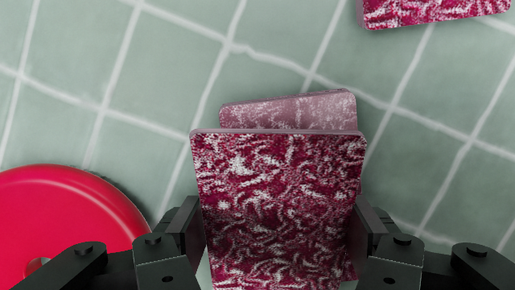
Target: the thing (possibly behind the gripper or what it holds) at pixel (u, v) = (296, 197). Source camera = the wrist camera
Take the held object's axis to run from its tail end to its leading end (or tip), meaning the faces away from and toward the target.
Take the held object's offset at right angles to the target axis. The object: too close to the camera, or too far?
Too far

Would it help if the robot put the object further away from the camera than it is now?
No

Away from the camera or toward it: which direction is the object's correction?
Toward the camera.

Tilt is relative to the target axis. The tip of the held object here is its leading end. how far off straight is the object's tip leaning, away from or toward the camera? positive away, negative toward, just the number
-24°

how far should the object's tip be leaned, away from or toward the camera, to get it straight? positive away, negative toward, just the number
+24°

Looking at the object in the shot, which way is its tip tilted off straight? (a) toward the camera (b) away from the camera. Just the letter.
a

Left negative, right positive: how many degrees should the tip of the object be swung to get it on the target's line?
-5°

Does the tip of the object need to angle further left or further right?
Further left

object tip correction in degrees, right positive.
-5

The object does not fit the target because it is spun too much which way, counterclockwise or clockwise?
clockwise

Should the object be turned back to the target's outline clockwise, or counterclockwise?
counterclockwise

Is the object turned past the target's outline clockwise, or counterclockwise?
clockwise

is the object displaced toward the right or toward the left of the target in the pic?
toward the left
